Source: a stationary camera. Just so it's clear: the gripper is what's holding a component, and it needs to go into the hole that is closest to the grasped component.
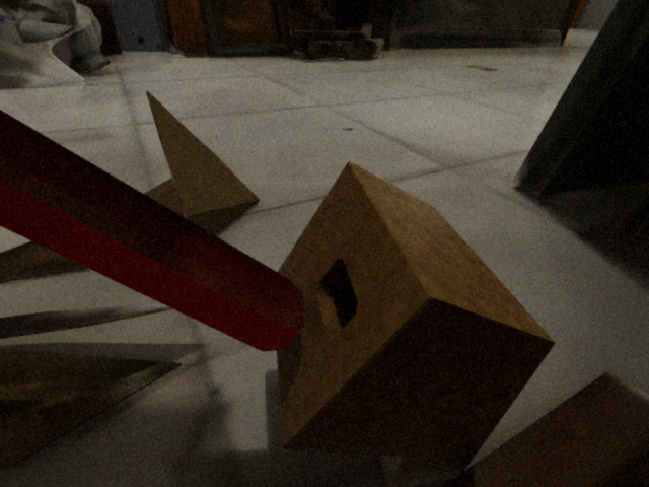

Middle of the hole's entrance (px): x=334, y=297
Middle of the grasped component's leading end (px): x=293, y=323
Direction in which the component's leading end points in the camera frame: [0.79, 0.52, 0.33]
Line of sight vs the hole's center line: 59 deg
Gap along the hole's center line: 5.6 mm
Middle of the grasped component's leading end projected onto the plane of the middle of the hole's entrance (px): x=310, y=327
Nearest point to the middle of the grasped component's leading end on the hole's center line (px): x=318, y=291

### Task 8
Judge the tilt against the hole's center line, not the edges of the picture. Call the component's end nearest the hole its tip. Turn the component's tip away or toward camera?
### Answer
away

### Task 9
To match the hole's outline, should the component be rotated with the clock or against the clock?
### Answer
with

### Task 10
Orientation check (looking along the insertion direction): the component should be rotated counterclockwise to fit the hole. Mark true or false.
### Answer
False

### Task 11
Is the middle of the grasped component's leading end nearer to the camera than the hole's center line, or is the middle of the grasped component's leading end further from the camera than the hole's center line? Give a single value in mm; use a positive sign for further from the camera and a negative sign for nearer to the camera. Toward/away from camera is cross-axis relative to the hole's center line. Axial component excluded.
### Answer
9.6

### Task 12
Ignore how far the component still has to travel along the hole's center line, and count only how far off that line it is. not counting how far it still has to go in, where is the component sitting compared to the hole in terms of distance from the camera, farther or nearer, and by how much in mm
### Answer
farther, 9.6 mm
